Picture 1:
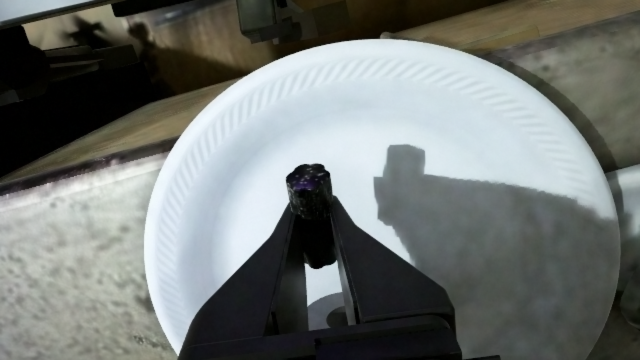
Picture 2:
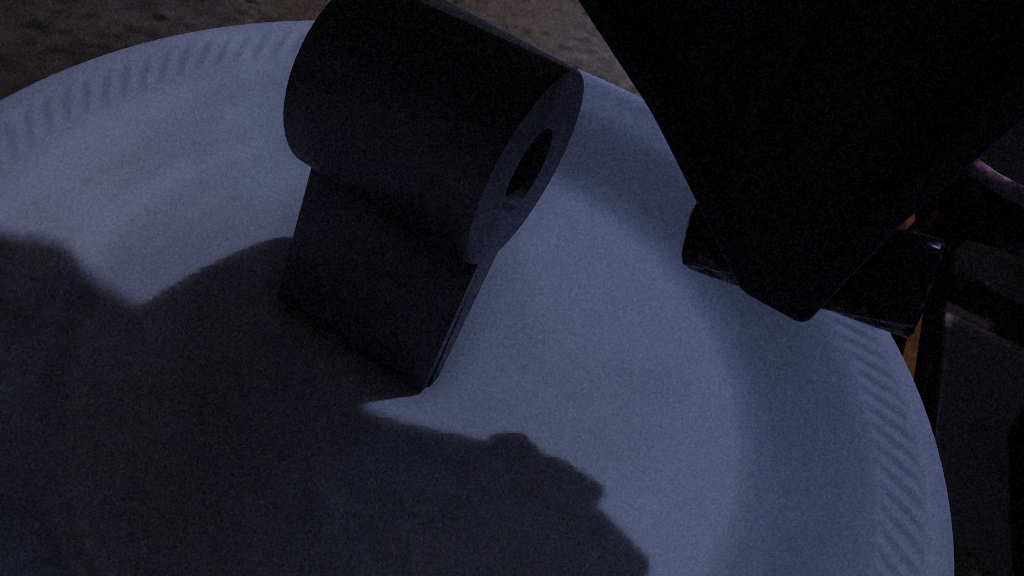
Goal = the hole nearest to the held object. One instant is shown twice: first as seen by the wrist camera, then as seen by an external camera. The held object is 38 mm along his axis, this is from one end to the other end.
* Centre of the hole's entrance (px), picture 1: (346, 317)
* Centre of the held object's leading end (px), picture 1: (320, 254)
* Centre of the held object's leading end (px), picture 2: (696, 225)
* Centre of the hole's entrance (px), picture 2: (527, 171)
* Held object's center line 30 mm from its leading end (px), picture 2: (874, 275)
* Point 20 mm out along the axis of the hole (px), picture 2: (621, 224)
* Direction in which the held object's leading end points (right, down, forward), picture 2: [-0.85, -0.30, 0.43]
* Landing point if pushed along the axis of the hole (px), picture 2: (547, 143)
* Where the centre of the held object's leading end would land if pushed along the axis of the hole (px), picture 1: (331, 323)

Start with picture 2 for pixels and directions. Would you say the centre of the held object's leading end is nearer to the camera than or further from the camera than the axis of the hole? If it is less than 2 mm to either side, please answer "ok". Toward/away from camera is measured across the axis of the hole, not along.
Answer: Further

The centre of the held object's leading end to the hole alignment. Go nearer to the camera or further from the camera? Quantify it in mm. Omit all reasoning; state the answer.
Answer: Nearer, 2.8 mm

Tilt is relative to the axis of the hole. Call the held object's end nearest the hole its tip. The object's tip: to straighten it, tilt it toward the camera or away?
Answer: Toward, by 13°.

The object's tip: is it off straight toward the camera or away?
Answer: Away, by 13°.

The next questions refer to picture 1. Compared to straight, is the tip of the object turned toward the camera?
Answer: No

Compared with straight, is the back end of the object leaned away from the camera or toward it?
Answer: Toward the camera

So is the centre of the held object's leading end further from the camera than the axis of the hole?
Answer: No
